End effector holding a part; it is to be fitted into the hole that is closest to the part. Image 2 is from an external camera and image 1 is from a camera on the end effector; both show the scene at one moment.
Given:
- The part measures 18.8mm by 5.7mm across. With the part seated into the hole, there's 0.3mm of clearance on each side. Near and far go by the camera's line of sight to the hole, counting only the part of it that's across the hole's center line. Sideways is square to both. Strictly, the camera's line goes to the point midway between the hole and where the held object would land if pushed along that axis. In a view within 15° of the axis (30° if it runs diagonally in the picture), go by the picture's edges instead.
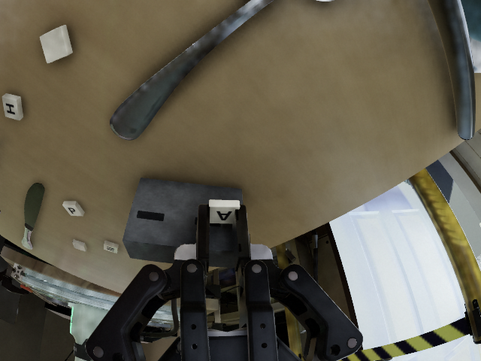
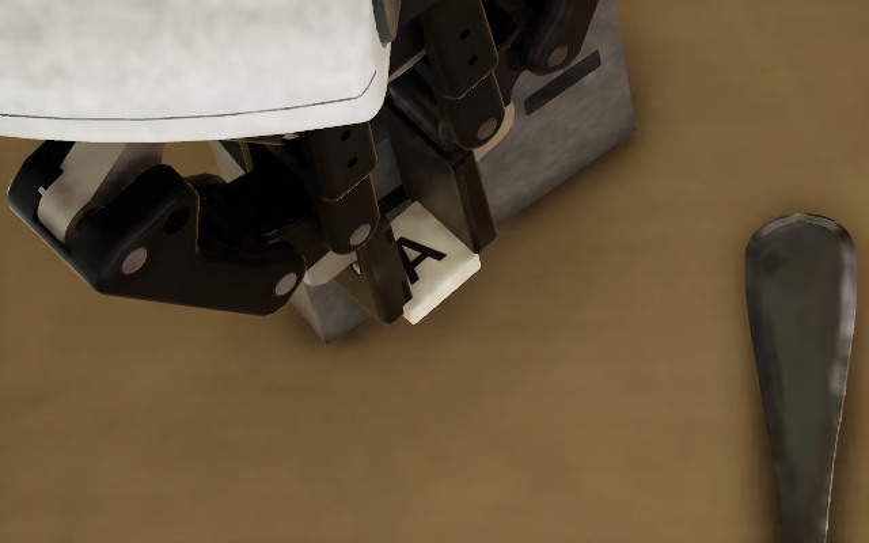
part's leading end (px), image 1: (222, 220)
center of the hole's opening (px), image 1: (208, 222)
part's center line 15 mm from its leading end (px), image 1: (224, 206)
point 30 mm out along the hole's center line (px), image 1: (214, 194)
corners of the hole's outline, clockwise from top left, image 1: (195, 216), (222, 219), (222, 226), (194, 224)
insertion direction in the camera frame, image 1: [-0.22, 0.69, 0.69]
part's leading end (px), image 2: (384, 234)
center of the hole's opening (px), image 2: (402, 193)
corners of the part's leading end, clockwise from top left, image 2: (348, 256), (417, 198), (421, 212), (352, 270)
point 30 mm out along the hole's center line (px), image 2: (487, 291)
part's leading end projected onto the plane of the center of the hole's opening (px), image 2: (365, 211)
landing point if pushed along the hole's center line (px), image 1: (221, 226)

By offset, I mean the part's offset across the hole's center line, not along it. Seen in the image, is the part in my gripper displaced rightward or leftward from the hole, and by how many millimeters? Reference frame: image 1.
Rightward, 9 mm

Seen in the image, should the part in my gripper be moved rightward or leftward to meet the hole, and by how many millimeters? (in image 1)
Leftward, 9 mm

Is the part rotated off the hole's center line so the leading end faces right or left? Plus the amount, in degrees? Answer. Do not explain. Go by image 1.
right, 6°

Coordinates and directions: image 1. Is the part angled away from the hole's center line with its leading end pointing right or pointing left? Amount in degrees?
right, 6°

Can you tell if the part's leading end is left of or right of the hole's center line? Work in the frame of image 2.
left
